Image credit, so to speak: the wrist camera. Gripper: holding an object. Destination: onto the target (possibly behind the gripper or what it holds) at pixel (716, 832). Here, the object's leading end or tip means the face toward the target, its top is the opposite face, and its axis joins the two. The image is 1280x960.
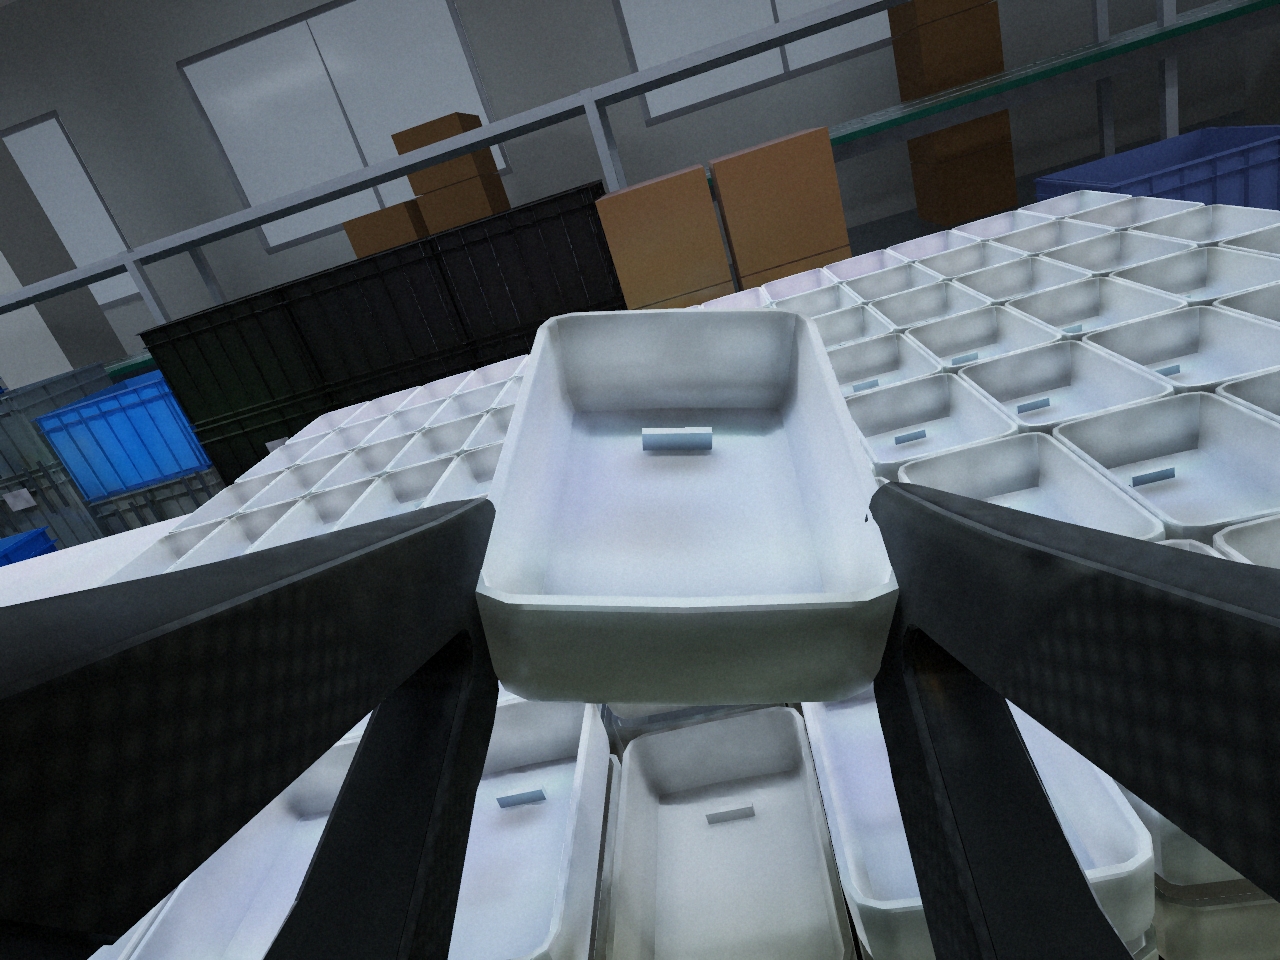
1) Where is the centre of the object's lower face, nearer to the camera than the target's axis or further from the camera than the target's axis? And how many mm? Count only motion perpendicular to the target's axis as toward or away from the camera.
Nearer, 15 mm
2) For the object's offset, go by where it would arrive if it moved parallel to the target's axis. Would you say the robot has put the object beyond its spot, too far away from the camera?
No
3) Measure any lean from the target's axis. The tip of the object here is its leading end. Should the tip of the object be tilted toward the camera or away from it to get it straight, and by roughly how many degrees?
Toward the camera, 16.1°
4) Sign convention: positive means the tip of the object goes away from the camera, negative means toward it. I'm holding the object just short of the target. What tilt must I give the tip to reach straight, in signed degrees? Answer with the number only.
-16.1
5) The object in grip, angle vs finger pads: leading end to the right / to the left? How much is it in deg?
Right, 0.1 deg
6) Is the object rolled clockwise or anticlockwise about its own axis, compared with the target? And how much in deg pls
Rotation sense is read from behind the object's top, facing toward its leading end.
Clockwise, 1.1 deg
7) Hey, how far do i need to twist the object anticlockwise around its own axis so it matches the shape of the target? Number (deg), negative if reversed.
1.1
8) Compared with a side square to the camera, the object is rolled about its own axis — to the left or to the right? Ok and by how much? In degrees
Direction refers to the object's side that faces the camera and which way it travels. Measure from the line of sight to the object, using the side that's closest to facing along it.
Right, 1.0 deg
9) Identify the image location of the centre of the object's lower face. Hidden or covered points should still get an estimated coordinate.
(679, 533)
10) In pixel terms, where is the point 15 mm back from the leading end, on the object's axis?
(679, 435)
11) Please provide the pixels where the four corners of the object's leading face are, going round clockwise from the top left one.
(568, 420), (785, 417), (859, 715), (513, 715)
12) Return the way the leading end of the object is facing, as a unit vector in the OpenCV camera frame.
[0.03, 0.80, 0.60]
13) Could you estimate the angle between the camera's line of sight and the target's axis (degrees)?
42.5 deg
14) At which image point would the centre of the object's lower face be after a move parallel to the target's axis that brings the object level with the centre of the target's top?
(792, 887)
